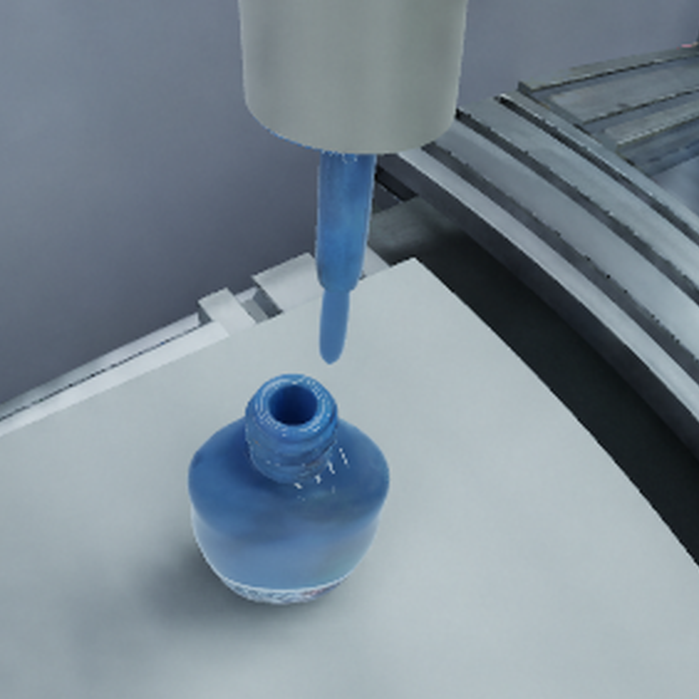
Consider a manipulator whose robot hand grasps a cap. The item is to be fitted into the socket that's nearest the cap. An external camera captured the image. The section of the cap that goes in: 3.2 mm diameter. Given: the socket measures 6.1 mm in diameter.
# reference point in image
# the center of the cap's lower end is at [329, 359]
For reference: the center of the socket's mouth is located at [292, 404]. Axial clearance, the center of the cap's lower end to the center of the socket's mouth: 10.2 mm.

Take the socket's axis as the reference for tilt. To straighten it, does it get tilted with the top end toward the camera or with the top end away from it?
Top away
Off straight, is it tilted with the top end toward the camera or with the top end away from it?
Top toward
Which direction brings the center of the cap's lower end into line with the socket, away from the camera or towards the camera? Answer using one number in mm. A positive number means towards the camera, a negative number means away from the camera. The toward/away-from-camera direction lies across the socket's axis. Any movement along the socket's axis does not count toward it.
-0.4
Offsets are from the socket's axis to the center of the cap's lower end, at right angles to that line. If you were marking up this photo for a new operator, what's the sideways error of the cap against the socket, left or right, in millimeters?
Right, 4.2 mm
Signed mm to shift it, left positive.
4.2 mm
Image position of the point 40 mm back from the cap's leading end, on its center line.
[352, 32]
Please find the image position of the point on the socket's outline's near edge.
[290, 424]
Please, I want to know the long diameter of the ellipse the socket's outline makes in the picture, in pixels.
47 px
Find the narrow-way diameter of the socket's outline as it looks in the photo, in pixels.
39 px
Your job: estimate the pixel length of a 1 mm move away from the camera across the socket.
6.3
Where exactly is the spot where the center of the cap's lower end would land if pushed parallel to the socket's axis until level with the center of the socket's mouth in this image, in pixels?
[324, 409]
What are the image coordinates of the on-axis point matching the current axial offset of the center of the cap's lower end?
[294, 354]
